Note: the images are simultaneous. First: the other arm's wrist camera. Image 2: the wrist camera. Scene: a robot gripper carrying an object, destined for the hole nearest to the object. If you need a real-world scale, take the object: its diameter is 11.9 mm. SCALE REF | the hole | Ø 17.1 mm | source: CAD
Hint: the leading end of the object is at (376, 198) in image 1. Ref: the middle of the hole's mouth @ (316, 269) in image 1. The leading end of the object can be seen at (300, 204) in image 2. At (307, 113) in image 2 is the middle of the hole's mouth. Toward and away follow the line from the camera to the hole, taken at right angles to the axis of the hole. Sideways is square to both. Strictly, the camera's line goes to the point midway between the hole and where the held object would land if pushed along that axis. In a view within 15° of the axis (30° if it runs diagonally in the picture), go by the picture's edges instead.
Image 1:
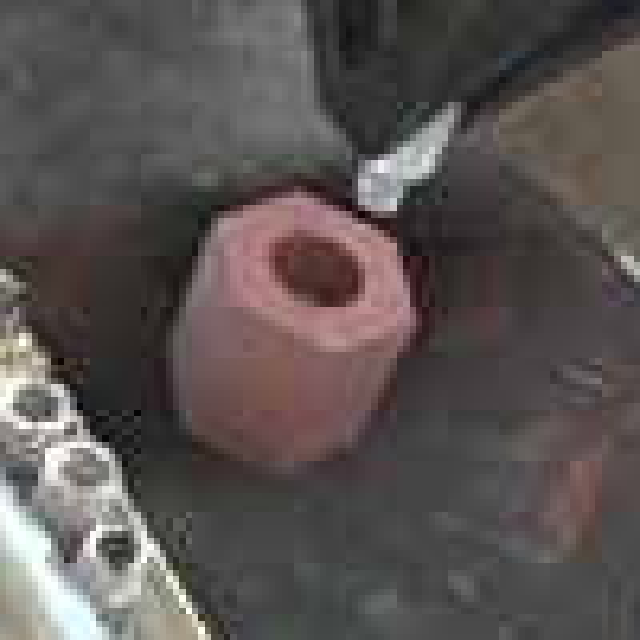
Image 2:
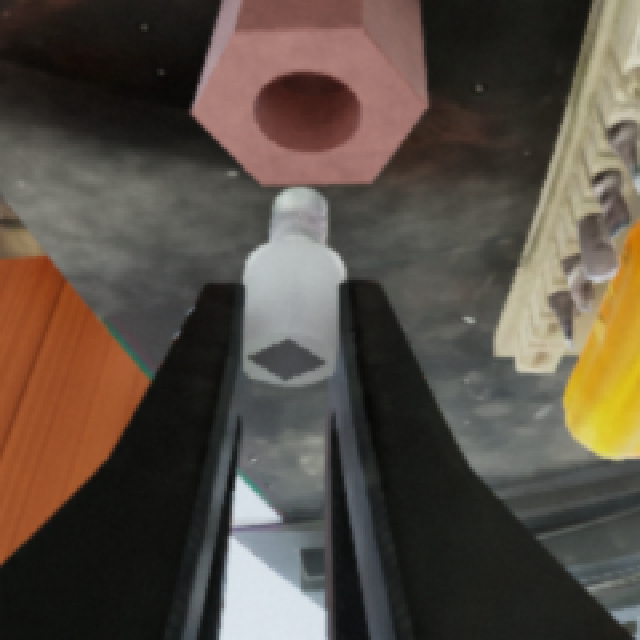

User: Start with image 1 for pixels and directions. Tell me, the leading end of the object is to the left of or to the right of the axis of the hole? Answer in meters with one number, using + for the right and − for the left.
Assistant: 0.0040

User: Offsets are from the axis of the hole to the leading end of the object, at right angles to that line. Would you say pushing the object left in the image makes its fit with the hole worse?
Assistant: No

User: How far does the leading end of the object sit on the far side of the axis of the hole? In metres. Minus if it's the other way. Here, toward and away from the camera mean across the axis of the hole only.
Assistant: -0.0044
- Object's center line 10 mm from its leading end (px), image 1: (394, 157)
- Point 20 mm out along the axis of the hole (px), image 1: (350, 192)
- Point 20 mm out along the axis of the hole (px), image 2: (297, 204)
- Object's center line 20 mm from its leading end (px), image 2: (290, 326)
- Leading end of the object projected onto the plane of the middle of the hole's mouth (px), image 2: (313, 85)
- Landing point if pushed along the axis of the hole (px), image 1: (331, 295)

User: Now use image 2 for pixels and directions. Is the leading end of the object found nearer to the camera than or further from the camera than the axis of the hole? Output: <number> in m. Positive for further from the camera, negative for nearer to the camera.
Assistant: -0.0060

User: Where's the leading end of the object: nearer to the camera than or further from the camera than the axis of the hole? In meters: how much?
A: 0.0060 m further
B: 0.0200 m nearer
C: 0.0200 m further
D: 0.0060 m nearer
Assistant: D
